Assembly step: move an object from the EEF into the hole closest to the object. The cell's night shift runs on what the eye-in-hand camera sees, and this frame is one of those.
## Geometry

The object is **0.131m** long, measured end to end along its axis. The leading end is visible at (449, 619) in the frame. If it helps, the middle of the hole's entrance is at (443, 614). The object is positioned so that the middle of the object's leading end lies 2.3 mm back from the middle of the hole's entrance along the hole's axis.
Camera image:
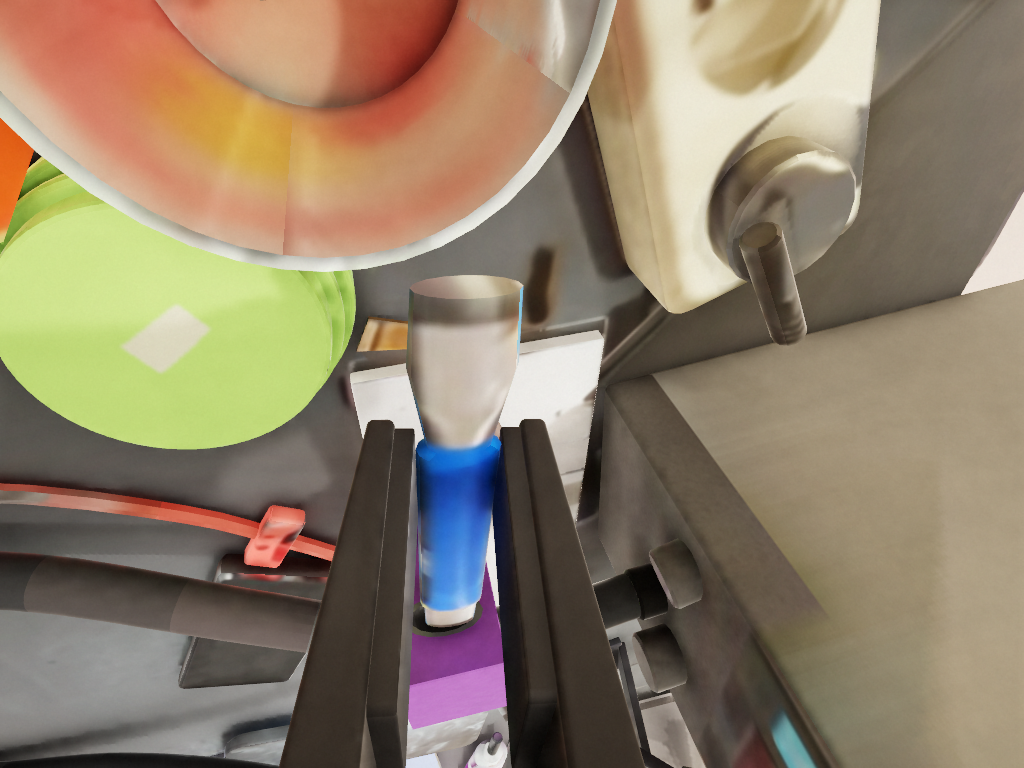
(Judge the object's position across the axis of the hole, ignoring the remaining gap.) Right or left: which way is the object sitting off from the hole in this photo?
right

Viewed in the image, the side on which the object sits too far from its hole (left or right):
Right

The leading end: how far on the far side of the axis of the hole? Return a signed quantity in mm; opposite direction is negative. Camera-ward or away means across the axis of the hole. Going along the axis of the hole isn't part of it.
-3.1

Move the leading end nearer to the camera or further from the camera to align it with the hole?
Further

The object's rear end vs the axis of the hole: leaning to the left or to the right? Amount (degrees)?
Right, 4.0°

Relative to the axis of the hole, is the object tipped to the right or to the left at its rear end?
Right

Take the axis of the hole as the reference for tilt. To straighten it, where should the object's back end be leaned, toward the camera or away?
It should be leaned away from the camera.
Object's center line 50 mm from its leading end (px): (453, 558)
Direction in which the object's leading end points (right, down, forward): [-0.10, 0.60, 0.79]
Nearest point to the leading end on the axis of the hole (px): (442, 611)
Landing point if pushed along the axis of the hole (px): (450, 622)
